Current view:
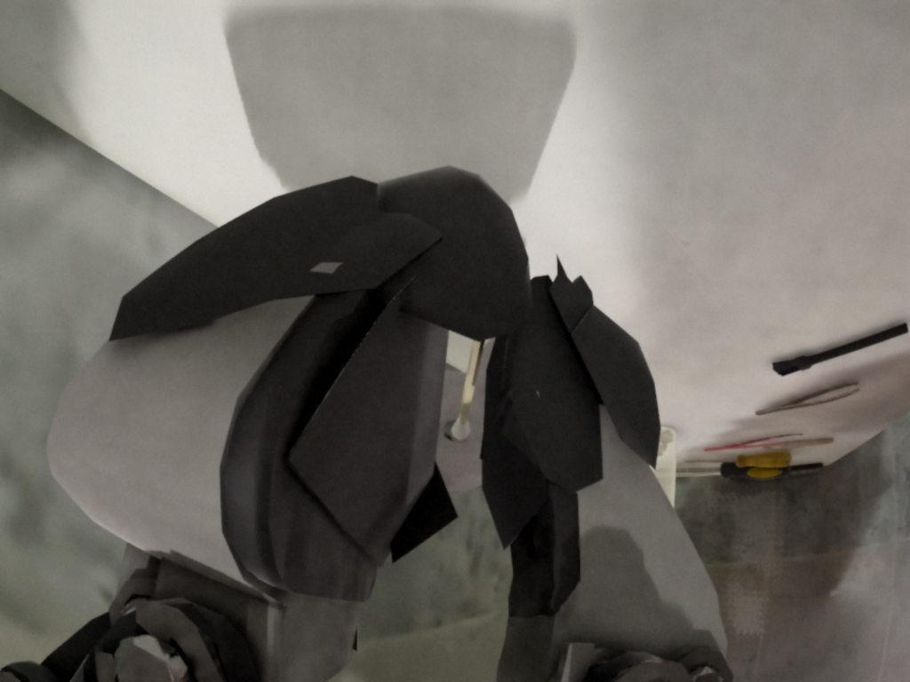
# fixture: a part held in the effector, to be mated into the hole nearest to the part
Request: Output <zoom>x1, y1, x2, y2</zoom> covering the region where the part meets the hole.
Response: <zoom>390, 380, 510, 500</zoom>
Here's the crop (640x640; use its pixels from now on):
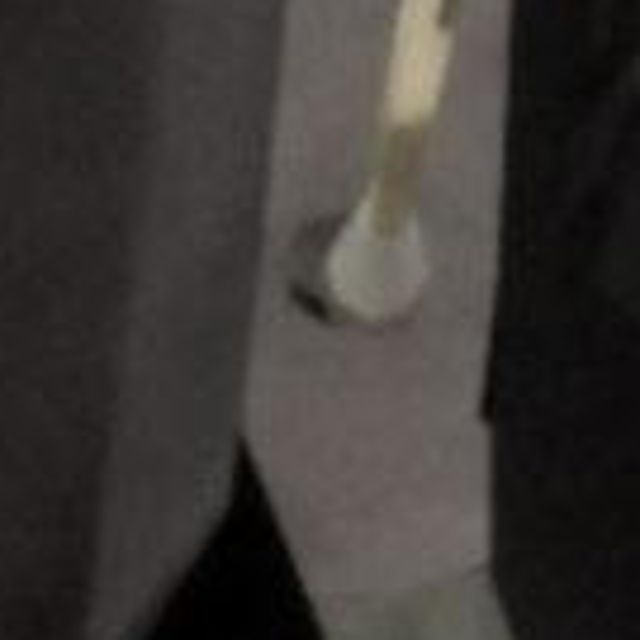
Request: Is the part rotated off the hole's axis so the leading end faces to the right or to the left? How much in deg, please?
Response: Right, 5°
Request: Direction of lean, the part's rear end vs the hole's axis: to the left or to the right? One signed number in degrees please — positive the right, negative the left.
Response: -5
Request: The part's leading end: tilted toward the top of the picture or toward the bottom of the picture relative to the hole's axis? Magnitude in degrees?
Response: Down, 10°
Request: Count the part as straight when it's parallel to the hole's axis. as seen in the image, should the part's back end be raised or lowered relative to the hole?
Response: it should be lowered.
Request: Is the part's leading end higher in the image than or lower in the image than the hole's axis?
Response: Lower
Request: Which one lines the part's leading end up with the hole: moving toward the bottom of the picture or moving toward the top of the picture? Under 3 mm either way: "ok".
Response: Up
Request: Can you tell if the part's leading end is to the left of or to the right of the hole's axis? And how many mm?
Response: Left, 1.2 mm
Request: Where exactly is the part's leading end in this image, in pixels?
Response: (369, 303)
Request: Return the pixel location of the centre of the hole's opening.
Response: (340, 269)
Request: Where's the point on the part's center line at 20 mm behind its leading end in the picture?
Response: (400, 155)
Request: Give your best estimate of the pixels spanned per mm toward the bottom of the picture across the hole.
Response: 16.6
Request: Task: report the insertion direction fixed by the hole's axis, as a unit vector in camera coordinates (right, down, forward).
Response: [-0.14, 0.36, 0.92]
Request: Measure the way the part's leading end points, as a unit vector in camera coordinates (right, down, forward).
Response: [-0.06, 0.52, 0.85]
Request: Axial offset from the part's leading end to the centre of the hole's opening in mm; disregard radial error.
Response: Can't tell exactly from nearly end-on: about 16 to 30 mm. A side view would settle it.
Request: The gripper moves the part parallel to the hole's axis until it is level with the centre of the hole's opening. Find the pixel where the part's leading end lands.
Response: (320, 348)
